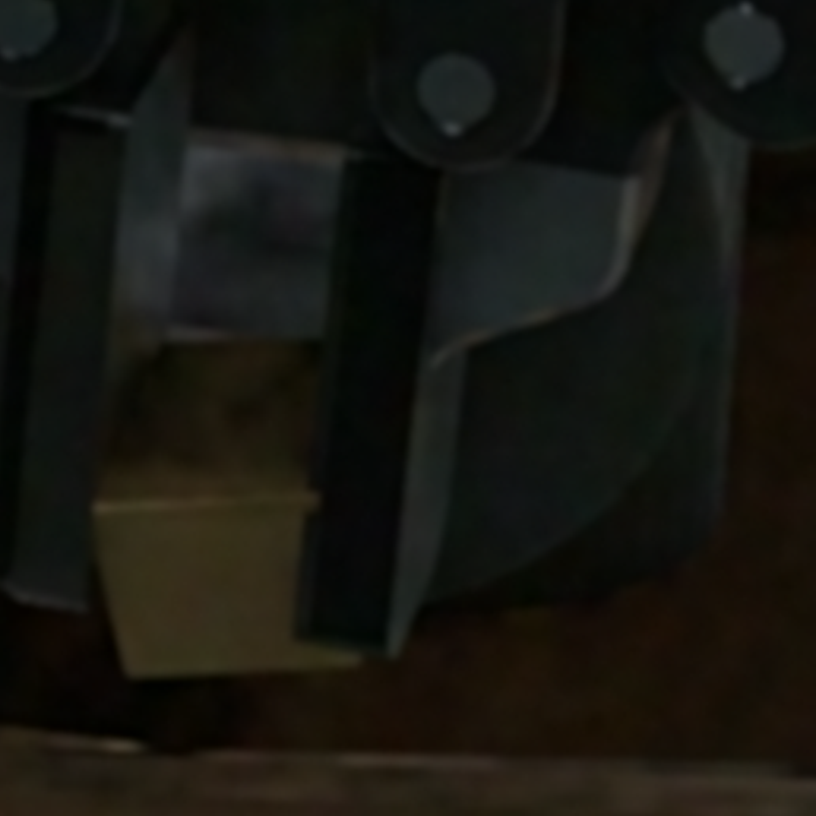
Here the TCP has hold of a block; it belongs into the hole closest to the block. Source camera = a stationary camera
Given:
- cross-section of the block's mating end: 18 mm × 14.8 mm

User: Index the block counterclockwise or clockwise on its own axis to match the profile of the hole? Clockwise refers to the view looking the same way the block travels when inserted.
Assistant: Clockwise

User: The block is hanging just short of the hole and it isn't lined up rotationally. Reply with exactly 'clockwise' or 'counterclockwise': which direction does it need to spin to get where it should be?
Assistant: clockwise

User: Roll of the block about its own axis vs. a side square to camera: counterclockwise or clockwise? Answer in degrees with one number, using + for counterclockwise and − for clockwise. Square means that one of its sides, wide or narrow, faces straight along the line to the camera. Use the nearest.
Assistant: 30

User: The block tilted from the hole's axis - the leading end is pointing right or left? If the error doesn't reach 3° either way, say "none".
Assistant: Right

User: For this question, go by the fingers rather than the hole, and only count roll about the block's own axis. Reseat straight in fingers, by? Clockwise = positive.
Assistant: +14°

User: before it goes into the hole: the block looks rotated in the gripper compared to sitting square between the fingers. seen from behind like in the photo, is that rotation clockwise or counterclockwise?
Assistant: counterclockwise

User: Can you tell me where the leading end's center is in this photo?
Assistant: [280, 423]

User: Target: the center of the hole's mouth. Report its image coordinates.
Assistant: [239, 244]

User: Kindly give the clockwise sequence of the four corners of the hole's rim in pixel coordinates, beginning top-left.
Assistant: [111, 137], [376, 169], [364, 348], [105, 317]

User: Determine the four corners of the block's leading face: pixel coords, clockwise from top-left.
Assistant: [139, 337], [381, 333], [420, 508], [181, 510]

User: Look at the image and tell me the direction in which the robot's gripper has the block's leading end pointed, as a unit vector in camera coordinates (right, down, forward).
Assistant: [0.23, -0.59, 0.77]

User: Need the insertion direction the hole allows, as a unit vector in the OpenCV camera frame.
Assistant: [0.12, -0.61, 0.79]

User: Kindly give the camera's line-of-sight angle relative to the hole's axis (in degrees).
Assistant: 36°

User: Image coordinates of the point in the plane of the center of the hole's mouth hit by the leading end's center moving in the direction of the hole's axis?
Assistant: [319, 255]

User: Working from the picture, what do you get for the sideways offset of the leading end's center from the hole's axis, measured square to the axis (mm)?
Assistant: 5.9 mm
